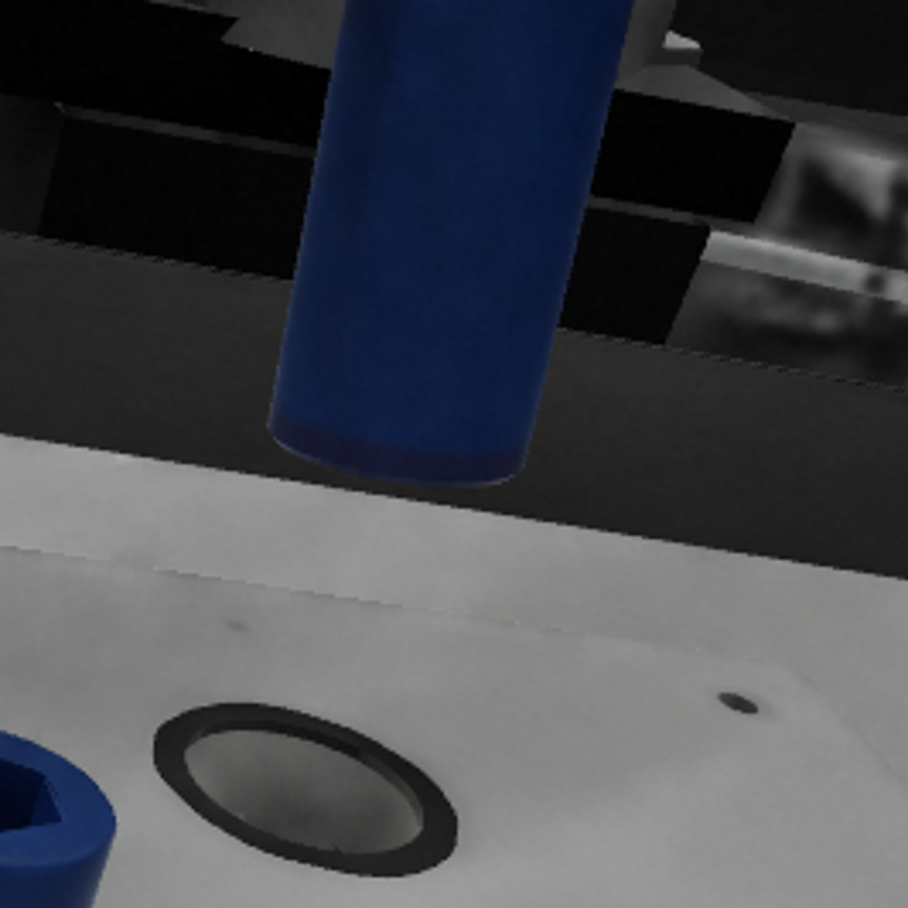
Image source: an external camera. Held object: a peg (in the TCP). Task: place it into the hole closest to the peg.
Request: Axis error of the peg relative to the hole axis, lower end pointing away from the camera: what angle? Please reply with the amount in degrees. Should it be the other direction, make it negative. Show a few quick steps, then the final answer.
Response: If it were straight, the peg would be seen about 72° from end-on
It's seen about 76° from end-on
Its rear end leans 76 - 72 = 4° farther from the camera, so its lower end points closer to the camera
So: -4

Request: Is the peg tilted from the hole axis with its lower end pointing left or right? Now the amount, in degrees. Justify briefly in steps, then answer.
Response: Lower end at (392, 451)
20 mm back along its center line: (461, 124)
If it were straight, that would be at (504, 136)
The difference has a component of 44.7 px left
At about 17.21 px/mm, that's 44.7 / 17.21 = 2.6 mm
Its rear end leans asin(2.6 / 20) = 7° that way, so its lower end points right
So: right, 7°

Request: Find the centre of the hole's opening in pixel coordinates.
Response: (303, 783)

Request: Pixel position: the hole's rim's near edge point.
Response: (284, 839)

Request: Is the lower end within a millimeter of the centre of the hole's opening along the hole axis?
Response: no

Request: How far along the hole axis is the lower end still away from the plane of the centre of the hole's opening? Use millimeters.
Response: 24.7 mm

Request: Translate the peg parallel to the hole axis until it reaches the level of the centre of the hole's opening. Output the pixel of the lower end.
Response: (277, 777)
